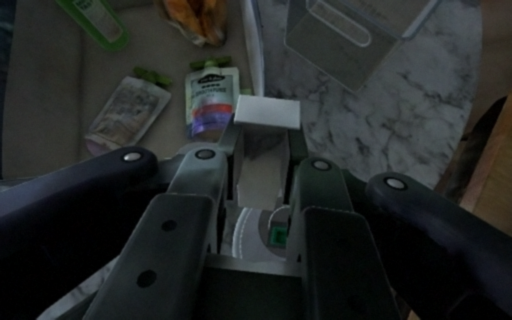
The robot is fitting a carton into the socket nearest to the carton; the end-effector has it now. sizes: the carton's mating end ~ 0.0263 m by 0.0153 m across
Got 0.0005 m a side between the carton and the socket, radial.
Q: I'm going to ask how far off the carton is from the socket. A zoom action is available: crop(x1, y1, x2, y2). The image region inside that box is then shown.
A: crop(130, 90, 320, 280)
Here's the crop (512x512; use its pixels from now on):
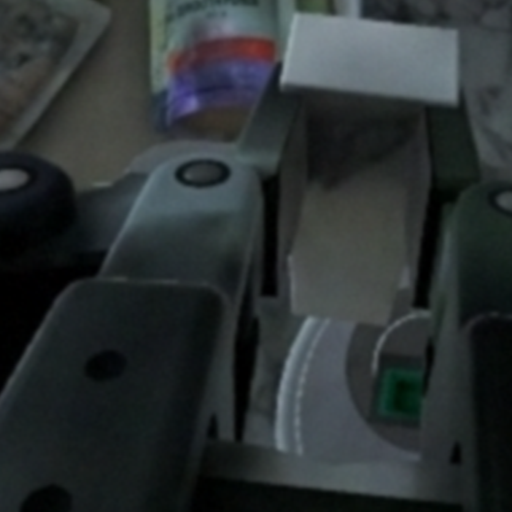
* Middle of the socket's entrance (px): (418, 395)
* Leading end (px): (342, 295)
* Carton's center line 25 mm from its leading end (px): (347, 257)
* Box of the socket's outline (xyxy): [384, 372, 453, 420]
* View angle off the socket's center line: 18°

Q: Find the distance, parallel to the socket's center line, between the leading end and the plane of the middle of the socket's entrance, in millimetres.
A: Hard to tell from this far: about 96 to 125 mm. A closer look would settle it.
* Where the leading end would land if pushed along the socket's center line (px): (417, 394)
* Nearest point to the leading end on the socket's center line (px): (343, 296)
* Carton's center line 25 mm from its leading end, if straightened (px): (313, 257)

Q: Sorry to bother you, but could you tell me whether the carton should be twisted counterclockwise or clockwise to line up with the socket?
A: Clockwise

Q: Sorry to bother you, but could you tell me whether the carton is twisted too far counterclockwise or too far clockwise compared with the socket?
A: Counterclockwise

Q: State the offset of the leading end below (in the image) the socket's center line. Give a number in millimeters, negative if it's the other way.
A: -0.3

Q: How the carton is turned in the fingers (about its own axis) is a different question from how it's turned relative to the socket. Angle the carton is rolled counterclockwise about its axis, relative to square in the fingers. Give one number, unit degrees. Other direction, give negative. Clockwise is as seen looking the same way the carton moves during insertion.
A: -1
